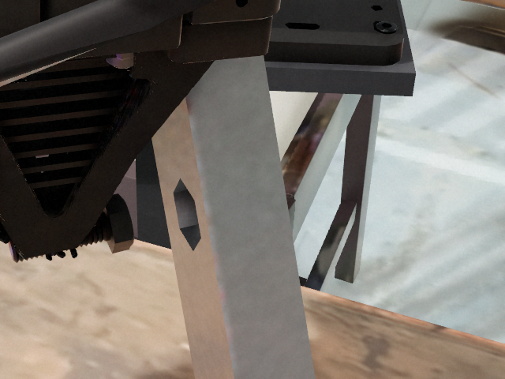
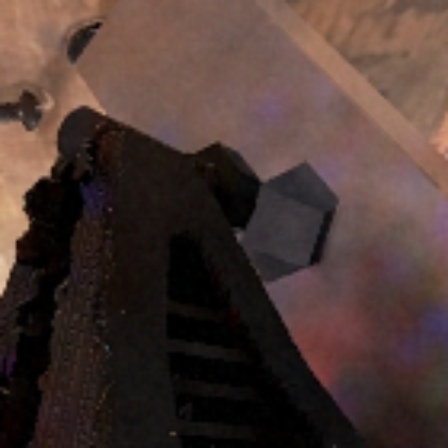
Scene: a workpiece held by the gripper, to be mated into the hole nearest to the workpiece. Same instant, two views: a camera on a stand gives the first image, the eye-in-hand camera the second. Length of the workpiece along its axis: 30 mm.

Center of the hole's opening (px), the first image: [186, 214]
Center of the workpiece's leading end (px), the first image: [126, 220]
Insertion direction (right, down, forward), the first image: [0.91, -0.21, 0.34]
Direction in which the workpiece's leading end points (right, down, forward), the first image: [0.92, -0.22, 0.31]
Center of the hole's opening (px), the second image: [287, 222]
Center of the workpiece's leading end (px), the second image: [225, 201]
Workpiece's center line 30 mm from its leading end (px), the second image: [72, 132]
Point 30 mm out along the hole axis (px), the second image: [151, 168]
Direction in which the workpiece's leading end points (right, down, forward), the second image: [0.71, 0.31, 0.63]
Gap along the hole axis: 16.1 mm
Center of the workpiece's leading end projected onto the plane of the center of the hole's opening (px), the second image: [294, 228]
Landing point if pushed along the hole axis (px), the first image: [185, 207]

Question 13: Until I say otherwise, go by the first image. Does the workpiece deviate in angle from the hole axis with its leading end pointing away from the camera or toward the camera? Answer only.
Toward

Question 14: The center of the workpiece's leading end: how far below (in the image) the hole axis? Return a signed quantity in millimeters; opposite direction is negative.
-2.1

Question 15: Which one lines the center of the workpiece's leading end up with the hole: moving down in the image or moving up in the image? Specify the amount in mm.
Down, 2.1 mm
